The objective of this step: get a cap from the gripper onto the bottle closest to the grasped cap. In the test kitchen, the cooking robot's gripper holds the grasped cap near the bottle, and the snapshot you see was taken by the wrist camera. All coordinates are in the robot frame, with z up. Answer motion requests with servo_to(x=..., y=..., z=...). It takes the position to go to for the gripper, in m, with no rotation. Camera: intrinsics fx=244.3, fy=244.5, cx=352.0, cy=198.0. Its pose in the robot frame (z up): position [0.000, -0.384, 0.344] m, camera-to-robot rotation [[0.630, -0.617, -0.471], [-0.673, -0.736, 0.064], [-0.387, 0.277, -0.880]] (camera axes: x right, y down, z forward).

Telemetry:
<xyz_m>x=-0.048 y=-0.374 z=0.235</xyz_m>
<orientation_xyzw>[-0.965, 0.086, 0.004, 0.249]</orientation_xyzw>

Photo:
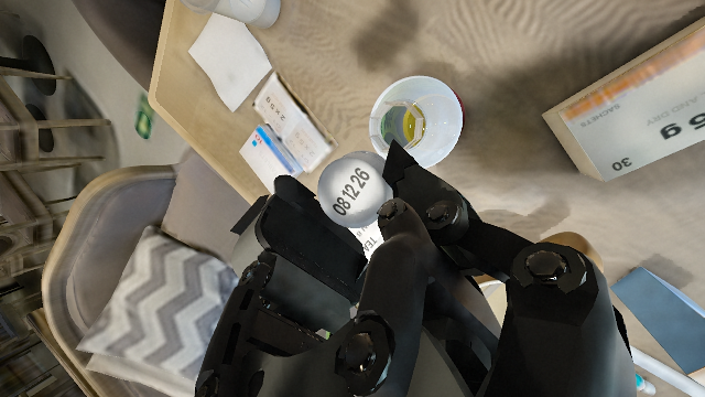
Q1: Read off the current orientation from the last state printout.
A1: [-0.965, 0.086, 0.004, 0.249]

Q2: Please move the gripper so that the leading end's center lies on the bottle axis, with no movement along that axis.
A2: servo_to(x=-0.023, y=-0.363, z=0.235)
